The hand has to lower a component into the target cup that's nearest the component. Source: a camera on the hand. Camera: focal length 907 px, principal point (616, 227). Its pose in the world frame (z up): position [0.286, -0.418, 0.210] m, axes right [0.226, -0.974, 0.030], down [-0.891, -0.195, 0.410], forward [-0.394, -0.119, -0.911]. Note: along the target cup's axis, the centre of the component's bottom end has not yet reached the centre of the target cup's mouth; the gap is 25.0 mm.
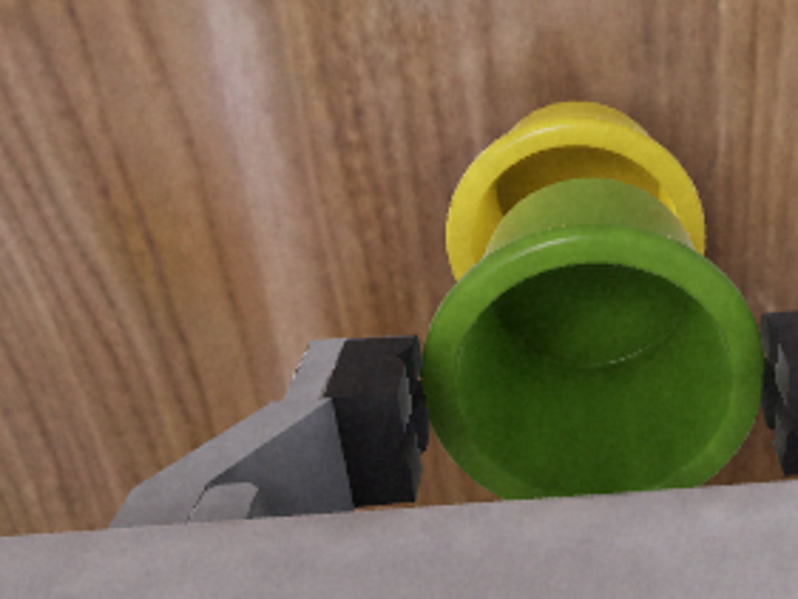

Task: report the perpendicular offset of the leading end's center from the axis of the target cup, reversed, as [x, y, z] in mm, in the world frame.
[-6.1, 1.5, 0.0]
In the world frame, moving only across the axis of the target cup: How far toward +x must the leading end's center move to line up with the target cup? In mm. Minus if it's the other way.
-6
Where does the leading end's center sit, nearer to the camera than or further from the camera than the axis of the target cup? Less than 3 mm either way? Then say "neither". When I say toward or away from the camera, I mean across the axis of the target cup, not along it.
nearer
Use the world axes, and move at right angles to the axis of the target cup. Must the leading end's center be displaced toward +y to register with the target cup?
yes
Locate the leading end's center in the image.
(590, 276)
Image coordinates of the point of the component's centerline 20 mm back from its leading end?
(592, 332)
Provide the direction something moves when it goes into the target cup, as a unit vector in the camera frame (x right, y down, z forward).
[-0.03, -0.41, 0.91]
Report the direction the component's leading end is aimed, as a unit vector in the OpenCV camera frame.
[-0.04, -0.41, 0.91]
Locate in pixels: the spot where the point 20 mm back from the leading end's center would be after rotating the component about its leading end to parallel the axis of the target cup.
(590, 332)
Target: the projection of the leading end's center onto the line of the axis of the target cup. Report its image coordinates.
(575, 303)
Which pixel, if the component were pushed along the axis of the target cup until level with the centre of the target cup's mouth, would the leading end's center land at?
(589, 221)
